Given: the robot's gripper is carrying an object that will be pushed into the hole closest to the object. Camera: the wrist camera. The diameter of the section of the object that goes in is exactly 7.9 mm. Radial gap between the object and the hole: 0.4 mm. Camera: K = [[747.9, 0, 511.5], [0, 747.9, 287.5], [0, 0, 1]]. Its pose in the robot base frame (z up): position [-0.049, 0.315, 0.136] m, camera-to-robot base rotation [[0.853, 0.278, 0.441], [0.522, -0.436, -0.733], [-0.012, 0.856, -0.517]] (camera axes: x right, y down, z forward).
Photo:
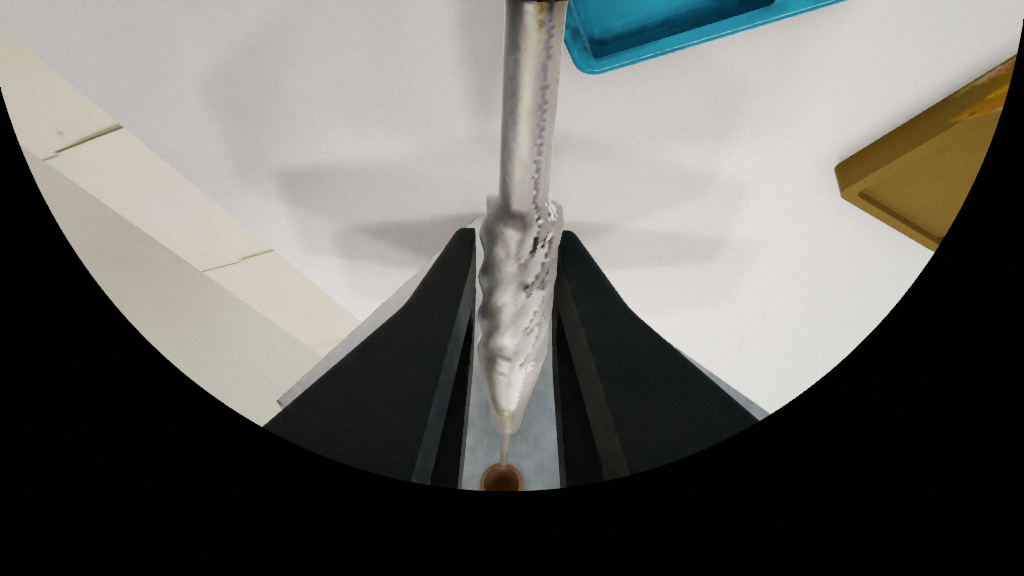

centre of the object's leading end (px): [503, 462]
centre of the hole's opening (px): [501, 484]
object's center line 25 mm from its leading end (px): [507, 405]
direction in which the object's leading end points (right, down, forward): [-0.04, 0.67, 0.74]
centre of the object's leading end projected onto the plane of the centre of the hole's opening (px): [503, 464]
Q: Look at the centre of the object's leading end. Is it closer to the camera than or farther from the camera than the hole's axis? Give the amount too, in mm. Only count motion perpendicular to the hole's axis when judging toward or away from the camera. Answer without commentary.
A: 4.8 mm farther
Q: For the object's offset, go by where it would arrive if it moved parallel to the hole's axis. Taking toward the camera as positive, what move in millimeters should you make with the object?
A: 4.8 mm
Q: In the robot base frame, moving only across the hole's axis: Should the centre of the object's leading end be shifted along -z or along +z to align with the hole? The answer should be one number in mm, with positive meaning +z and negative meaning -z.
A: 4.8
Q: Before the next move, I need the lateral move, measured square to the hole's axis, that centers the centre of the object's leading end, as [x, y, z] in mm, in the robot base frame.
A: [-0.4, -0.2, 4.8]
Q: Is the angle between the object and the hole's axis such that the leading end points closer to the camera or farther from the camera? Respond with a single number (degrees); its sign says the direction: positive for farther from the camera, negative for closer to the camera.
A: -10.9
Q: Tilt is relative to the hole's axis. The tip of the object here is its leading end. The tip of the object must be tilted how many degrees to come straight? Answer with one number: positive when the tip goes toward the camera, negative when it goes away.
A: -10.9°
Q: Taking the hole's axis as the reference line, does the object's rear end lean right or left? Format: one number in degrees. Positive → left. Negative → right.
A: 0.0
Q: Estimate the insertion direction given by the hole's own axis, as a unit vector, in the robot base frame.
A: [0.50, -0.87, 0.00]
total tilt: 10.9°
